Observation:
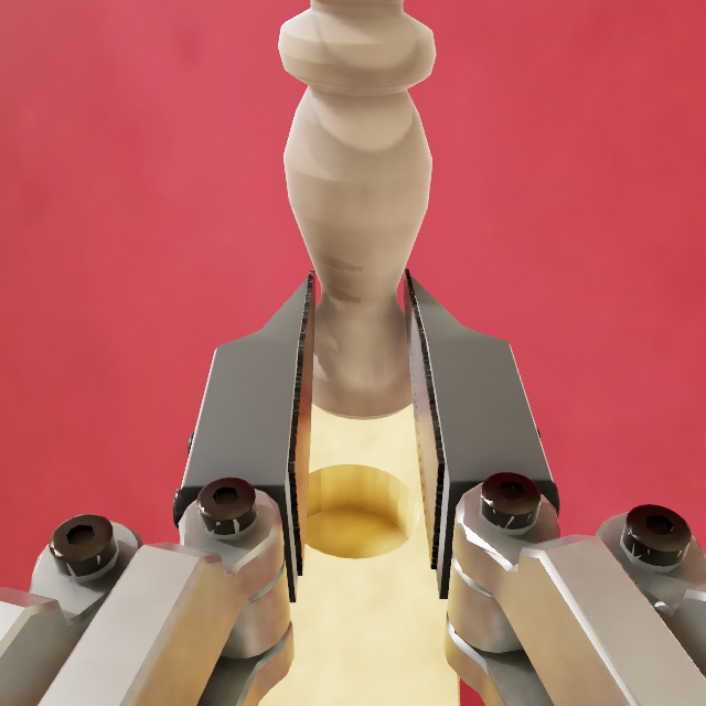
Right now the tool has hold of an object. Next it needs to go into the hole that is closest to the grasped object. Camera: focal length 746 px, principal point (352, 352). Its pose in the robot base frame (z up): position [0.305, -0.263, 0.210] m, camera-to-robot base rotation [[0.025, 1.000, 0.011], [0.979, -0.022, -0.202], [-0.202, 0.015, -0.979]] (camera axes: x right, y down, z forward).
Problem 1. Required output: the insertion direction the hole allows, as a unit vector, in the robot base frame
[0.81, -0.17, -0.56]
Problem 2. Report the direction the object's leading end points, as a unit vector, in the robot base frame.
[0.83, -0.17, -0.54]
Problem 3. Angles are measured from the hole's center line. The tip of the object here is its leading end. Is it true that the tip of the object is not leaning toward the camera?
No
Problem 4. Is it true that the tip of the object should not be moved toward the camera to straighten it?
Yes
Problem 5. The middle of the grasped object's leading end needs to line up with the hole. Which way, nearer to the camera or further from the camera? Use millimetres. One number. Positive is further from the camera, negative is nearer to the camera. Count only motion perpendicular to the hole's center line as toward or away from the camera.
-9.2
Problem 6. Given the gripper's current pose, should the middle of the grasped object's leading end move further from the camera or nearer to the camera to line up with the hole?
nearer
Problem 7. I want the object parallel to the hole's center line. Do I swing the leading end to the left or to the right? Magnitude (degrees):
0°
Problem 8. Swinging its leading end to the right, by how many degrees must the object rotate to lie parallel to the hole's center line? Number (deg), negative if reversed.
0
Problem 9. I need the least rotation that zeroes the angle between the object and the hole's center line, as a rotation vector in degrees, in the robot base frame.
[0, 2, -1]
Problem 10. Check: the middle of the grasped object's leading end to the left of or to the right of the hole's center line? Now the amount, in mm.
0.2 mm right
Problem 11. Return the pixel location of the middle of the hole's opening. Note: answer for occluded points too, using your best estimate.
(352, 508)
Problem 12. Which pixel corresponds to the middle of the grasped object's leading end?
(359, 388)
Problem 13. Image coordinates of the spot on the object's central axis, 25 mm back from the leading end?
(365, 269)
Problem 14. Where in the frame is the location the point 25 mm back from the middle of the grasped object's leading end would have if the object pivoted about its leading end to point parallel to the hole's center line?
(365, 272)
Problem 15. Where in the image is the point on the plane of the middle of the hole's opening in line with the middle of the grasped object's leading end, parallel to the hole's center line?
(354, 473)
